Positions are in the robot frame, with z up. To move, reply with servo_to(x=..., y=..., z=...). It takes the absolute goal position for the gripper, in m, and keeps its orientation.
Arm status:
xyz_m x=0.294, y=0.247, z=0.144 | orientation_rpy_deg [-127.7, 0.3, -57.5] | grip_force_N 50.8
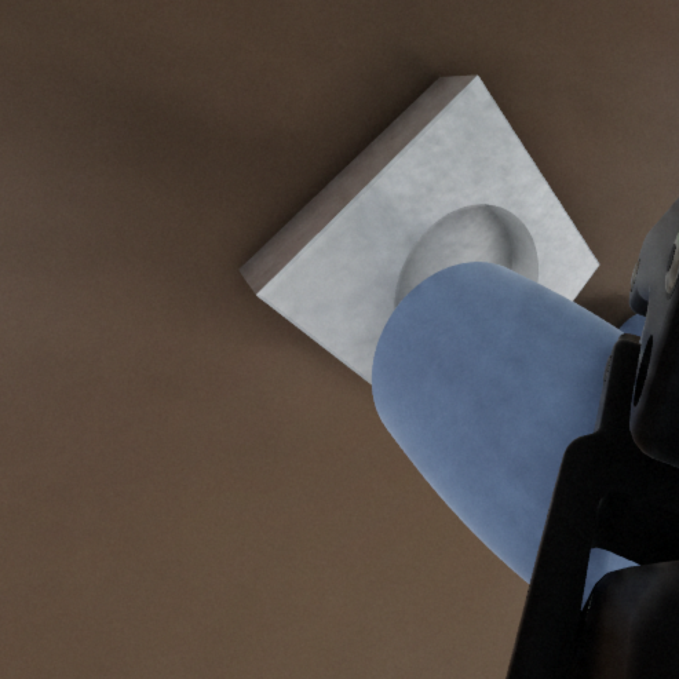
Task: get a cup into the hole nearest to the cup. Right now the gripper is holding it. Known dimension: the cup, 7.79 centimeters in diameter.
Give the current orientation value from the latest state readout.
[-127.7, 0.3, -57.5]
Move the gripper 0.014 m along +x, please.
servo_to(x=0.308, y=0.247, z=0.144)
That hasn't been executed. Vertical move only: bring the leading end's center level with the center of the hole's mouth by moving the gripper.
servo_to(x=0.294, y=0.247, z=0.114)
